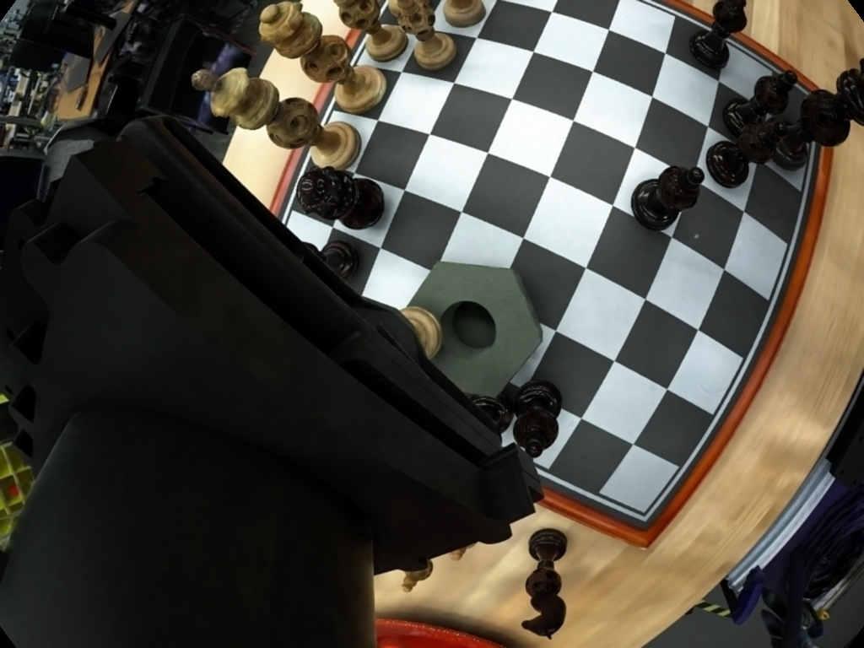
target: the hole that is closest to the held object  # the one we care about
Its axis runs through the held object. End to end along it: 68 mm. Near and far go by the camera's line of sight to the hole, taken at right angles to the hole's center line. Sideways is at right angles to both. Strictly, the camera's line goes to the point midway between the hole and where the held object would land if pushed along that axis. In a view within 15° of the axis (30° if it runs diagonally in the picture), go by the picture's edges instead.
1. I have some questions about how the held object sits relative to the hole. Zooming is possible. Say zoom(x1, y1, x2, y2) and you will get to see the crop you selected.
zoom(250, 180, 520, 450)
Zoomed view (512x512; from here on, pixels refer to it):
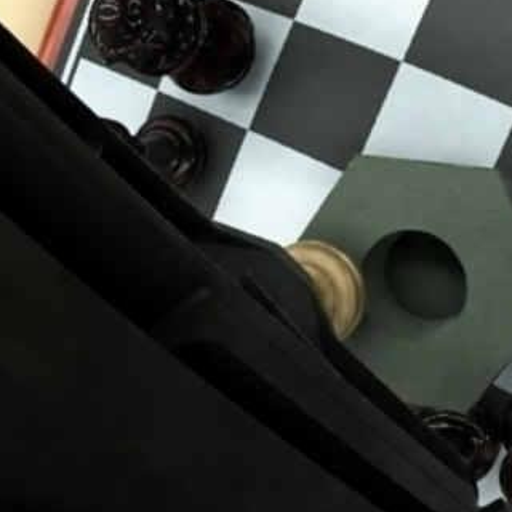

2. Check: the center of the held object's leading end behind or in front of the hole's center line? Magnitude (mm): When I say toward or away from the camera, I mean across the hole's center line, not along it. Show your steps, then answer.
Leading end at [317, 292], hole at [411, 285]
Gap along the axis ≈ 4.7 mm
Pushed straight in, it lands at [323, 289]
Its miss has a component of 80.5 px away from the viewer
Scale that way ≈ 3.55 px/mm
Offset = 80.5 / 3.55 = 22.7 mm
=> Behind, 22.7 mm
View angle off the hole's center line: 15°
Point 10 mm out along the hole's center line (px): [403, 291]
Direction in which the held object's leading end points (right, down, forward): [0.30, -0.12, 0.95]
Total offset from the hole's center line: 24.8 mm
